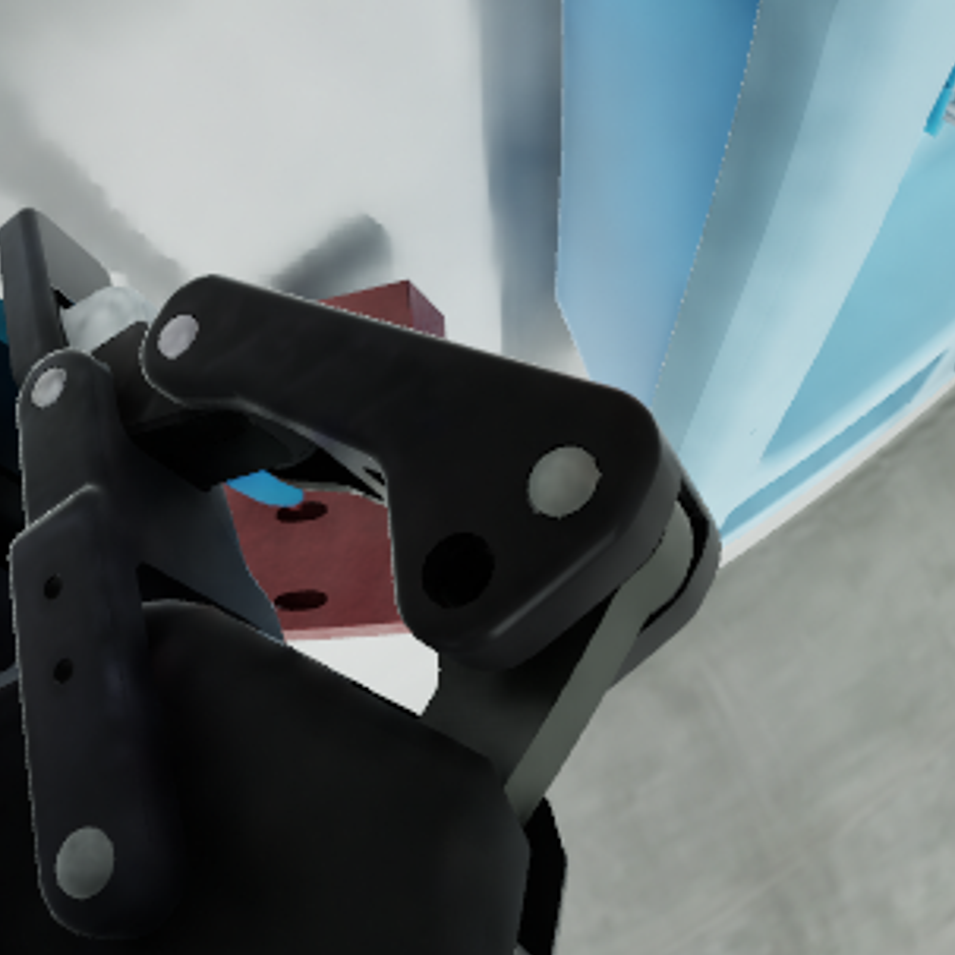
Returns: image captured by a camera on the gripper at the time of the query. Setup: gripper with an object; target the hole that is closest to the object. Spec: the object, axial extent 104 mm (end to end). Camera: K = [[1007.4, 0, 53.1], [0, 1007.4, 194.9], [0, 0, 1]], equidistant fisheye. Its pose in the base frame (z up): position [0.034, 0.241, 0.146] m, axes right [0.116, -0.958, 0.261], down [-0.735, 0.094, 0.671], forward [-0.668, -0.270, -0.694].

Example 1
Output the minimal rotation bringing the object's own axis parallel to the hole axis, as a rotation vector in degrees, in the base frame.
[4, -4, 2]

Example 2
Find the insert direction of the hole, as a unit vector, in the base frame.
[-0.68, -0.74, 0.00]

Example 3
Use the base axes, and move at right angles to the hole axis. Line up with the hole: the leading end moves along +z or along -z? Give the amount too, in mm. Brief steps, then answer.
Move toward the bottom of the picture ≈ 1.4 mm, along [-0.58, 0.53, 0.62]
Move to the far side ≈ 2.2 mm, along [-0.46, 0.42, -0.79]
z: 1.4 × 0.62 + 2.2 × -0.79 = -0.9 mm
Answer: 0.9 mm -z

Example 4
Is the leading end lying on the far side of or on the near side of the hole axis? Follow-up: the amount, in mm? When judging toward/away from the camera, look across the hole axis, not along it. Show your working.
Leading end at [292, 501], hole at [301, 512]
Gap along the axis ≈ 9.8 mm
Pushed straight in, it lands at [311, 509]
Its miss has a component of 8.6 px to the near side
Scale that way ≈ 3.88 px/mm
Offset = 8.6 / 3.88 = 2.2 mm
Answer: 2.2 mm to the near side

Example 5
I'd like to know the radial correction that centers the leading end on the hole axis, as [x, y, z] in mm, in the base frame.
[-1.8, 1.6, -0.9]

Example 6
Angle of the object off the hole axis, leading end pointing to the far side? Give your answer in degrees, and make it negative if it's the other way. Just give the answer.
-3

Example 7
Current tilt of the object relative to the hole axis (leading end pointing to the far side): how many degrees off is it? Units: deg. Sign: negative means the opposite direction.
-3
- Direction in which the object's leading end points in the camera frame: [0.63, 0.51, 0.59]
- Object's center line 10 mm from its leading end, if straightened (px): [270, 492]
